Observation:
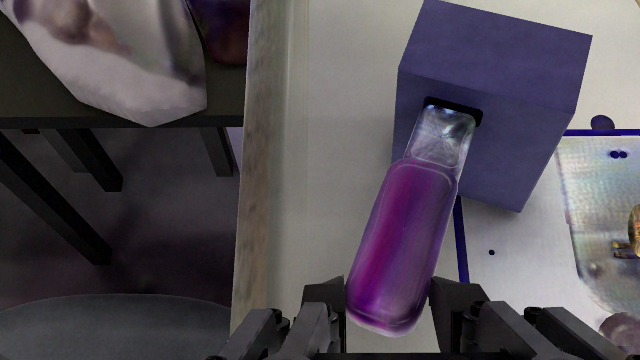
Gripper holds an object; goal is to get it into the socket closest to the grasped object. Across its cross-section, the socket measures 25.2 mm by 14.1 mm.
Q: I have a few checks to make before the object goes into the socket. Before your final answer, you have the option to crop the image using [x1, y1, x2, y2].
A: [250, 40, 540, 330]
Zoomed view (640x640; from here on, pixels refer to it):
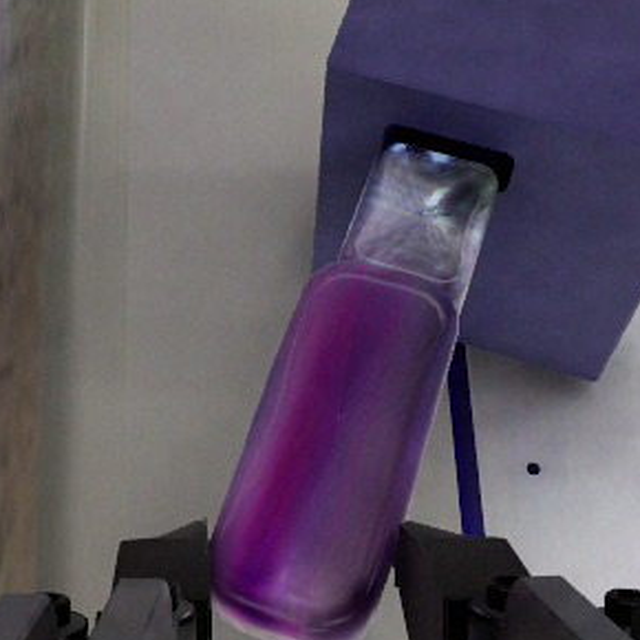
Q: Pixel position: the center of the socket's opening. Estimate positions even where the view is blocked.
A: (445, 158)
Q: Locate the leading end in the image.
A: (438, 168)
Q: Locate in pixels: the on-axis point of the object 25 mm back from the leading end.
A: (405, 268)
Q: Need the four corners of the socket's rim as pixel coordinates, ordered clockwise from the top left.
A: (384, 121), (517, 155), (505, 195), (379, 161)
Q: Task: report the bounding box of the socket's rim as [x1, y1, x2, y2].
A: [379, 121, 517, 195]
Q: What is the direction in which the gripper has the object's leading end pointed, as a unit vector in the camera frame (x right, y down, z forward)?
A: [0.35, -0.78, 0.51]
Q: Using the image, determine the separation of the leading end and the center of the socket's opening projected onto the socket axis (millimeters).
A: 1.5
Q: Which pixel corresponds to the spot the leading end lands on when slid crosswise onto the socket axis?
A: (443, 165)
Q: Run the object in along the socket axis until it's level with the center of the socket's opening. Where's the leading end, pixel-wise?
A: (440, 162)
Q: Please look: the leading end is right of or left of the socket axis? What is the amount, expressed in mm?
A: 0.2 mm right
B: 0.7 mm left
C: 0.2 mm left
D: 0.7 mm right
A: B
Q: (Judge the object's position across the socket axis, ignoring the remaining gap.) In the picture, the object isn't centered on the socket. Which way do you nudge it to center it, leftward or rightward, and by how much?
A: Rightward, 0.7 mm
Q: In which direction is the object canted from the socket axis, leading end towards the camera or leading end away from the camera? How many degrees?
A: 7° away
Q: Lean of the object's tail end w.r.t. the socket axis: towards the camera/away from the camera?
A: towards
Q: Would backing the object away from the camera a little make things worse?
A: Yes
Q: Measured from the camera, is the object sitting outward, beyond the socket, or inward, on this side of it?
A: Outward
